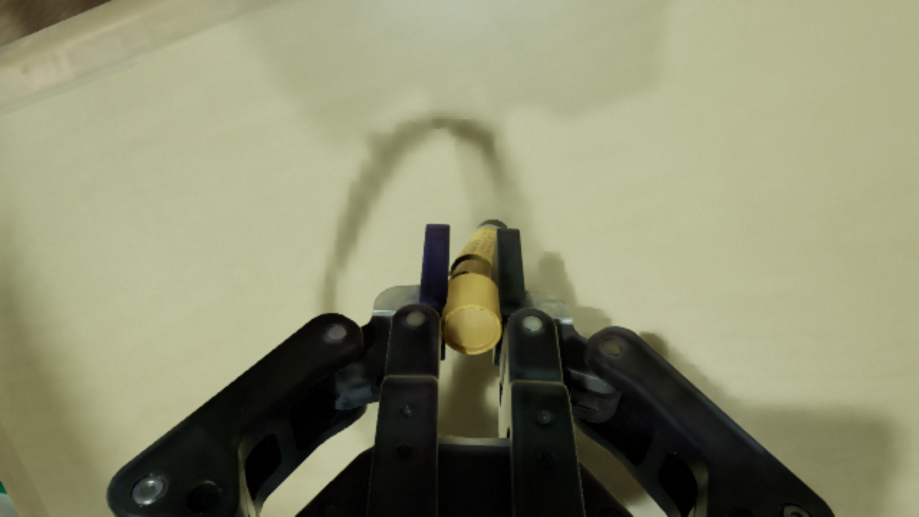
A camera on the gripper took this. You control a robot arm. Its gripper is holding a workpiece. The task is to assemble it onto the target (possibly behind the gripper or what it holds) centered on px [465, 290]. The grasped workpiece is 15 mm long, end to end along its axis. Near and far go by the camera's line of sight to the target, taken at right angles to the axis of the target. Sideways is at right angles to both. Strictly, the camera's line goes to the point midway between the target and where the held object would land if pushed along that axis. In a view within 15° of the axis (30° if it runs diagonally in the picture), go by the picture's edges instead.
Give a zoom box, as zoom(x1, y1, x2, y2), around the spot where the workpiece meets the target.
zoom(410, 200, 560, 350)
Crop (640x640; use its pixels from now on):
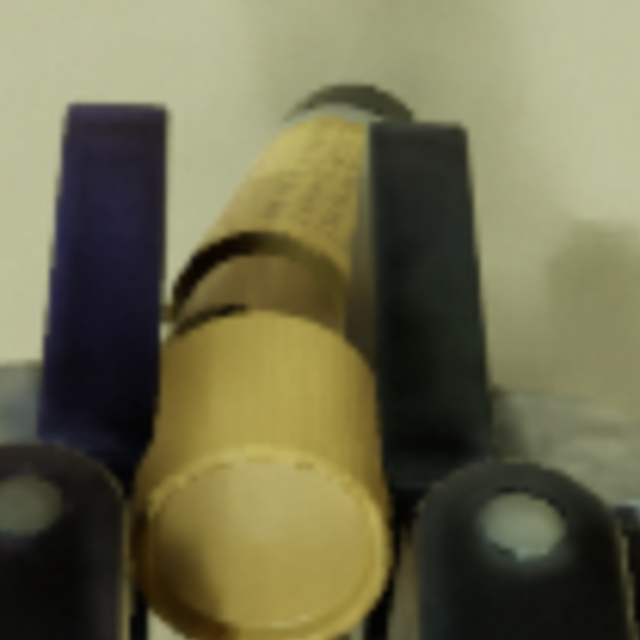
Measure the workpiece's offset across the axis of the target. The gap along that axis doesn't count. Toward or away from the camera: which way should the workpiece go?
Away from the camera
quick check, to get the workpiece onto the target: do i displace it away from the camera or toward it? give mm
away from the camera, 5.6 mm
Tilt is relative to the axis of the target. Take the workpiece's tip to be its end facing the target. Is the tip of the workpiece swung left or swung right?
It's swung left.
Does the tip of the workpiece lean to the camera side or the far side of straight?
It leans to the camera side, by 9°.
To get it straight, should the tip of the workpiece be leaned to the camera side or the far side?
Lean it 9° to the far side.
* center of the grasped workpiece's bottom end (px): (260, 412)
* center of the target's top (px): (233, 383)
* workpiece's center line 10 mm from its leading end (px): (260, 504)
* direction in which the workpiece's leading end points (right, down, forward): [0.02, -0.50, 0.87]
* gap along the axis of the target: 16.3 mm
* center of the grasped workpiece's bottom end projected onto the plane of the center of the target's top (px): (299, 332)
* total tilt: 16°
